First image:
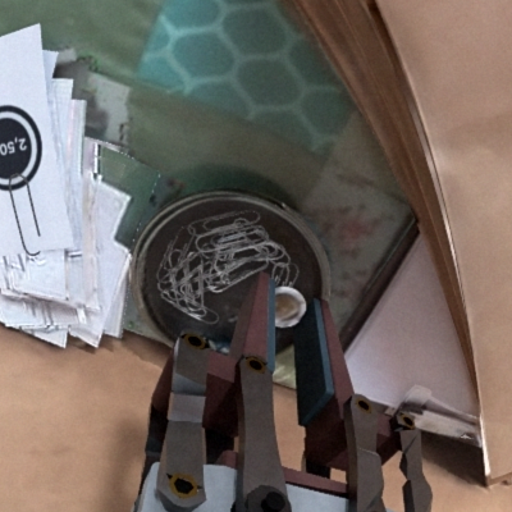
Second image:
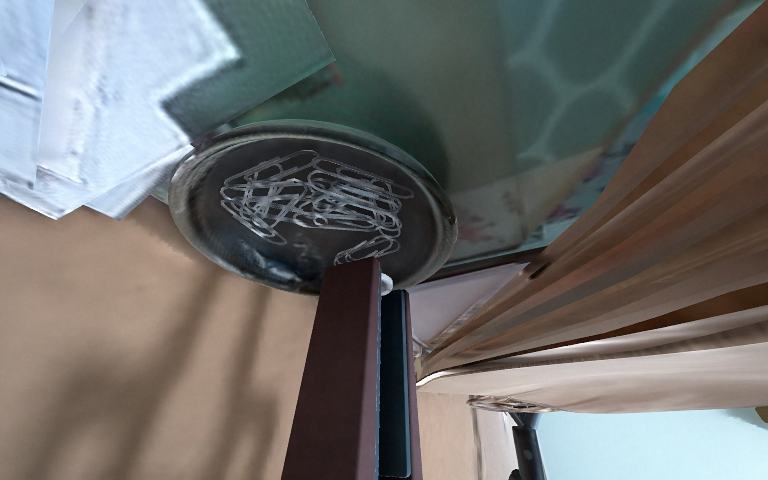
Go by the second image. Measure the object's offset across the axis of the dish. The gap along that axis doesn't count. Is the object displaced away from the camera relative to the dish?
Yes
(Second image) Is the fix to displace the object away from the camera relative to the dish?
No
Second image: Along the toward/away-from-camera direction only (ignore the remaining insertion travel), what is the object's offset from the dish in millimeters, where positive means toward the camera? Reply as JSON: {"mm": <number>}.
{"mm": -17.9}
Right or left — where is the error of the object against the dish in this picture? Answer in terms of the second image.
Right
